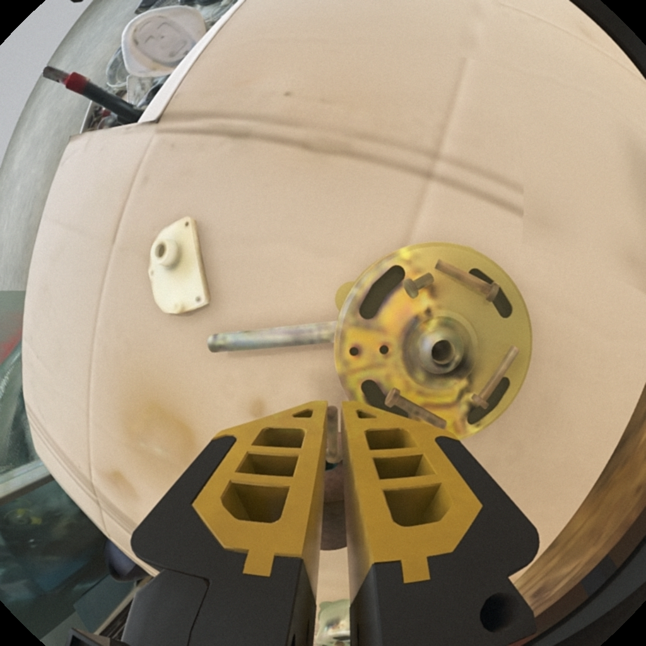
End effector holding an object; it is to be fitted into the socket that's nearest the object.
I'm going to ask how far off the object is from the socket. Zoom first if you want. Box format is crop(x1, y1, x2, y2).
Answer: crop(250, 400, 370, 520)
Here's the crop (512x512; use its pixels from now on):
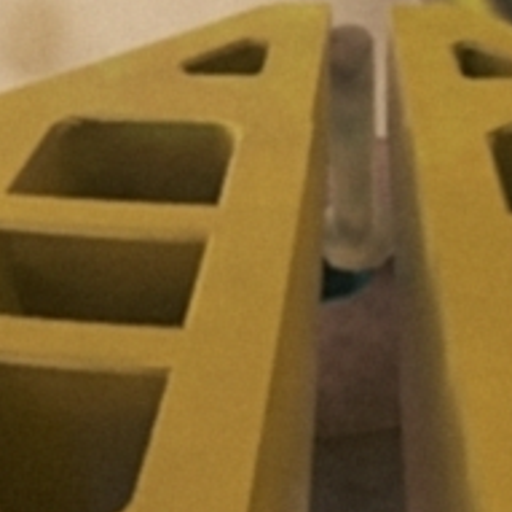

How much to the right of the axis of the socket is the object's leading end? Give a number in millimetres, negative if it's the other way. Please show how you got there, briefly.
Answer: Leading end at [356, 242], socket at [323, 266]
Gap along the axis ≈ 1.1 mm
Pushed straight in, it lands at [356, 251]
Its miss has a component of 33.9 px to the right
Scale that way ≈ 11.68 px/mm
Offset = 33.9 / 11.68 = 2.9 mm
=> 2.9

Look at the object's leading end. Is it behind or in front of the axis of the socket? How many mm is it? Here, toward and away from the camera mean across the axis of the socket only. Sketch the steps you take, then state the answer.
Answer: Leading end at [356, 242], socket at [323, 266]
Gap along the axis ≈ 1.1 mm
Pushed straight in, it lands at [356, 251]
Its miss has a component of 15.0 px away from the viewer
Scale that way ≈ 8.12 px/mm
Offset = 15.0 / 8.12 = 1.8 mm
=> 1.8 mm behind

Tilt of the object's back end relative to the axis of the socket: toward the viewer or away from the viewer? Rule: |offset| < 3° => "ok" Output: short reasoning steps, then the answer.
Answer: Leading end at [356, 242]
20 mm back along its center line: [349, 77]
If it were straight, that would be at [354, 60]
The difference has a component of 15.3 px toward the viewer
At about 7.82 px/mm, that's 15.3 / 7.82 = 2.0 mm
Its back end leans asin(2.0 / 20) = 6° that way, so its leading end points away from the viewer
=> toward

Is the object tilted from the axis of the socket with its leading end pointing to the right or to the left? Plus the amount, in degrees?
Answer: 1° right

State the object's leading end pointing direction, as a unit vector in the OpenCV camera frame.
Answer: [0.05, 0.91, 0.42]

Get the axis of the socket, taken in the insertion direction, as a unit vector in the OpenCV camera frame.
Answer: [0.03, 0.95, 0.32]

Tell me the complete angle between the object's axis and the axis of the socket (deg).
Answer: 6
